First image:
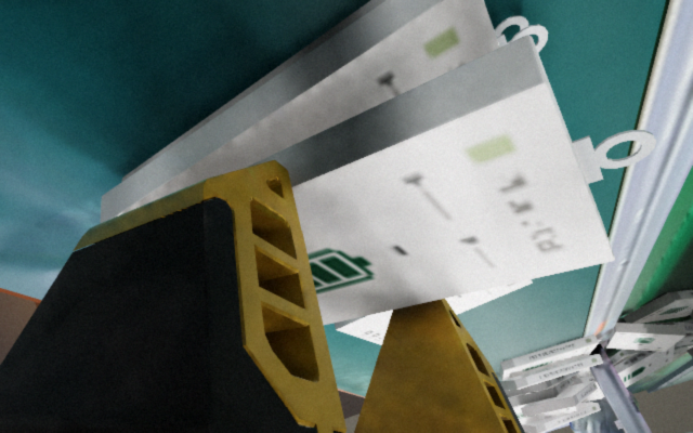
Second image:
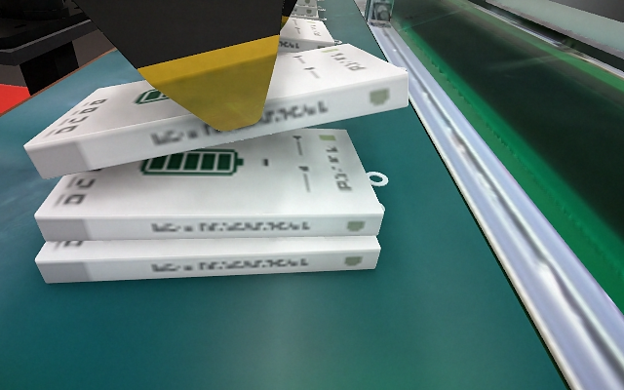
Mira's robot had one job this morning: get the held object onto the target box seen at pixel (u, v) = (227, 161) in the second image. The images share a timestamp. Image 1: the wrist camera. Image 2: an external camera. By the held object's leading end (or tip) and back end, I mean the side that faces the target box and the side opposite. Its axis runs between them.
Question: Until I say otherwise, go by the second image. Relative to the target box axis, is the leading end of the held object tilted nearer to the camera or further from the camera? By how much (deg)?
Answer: Nearer, 7 degrees
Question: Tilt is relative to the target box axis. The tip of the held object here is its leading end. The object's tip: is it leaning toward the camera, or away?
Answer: toward
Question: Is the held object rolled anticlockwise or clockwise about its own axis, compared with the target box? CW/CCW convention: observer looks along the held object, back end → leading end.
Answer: Anticlockwise
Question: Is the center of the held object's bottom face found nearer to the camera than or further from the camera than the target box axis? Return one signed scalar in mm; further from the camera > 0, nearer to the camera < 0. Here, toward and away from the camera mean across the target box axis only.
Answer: +5.7
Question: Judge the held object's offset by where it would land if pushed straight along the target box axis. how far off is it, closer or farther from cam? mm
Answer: farther, 5.7 mm
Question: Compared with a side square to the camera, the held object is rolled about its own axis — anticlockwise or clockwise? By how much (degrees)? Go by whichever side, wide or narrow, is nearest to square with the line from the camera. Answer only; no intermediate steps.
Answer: Clockwise, 4 degrees
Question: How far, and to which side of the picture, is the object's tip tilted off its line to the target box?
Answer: 12° to the right
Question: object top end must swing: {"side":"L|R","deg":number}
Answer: {"side":"R","deg":12}
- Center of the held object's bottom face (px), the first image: [345, 228]
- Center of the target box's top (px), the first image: [330, 182]
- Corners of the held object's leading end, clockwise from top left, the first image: [102, 233], [530, 31], [602, 222], [269, 308]
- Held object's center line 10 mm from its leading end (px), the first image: [345, 257]
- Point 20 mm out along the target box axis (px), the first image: [343, 230]
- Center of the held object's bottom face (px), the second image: [233, 110]
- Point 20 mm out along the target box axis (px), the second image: [225, 122]
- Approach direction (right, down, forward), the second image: [-0.10, 0.81, 0.58]
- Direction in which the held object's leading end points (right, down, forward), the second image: [0.14, 0.85, 0.51]
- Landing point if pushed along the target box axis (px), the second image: [235, 155]
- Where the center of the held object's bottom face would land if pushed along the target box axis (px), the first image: [328, 170]
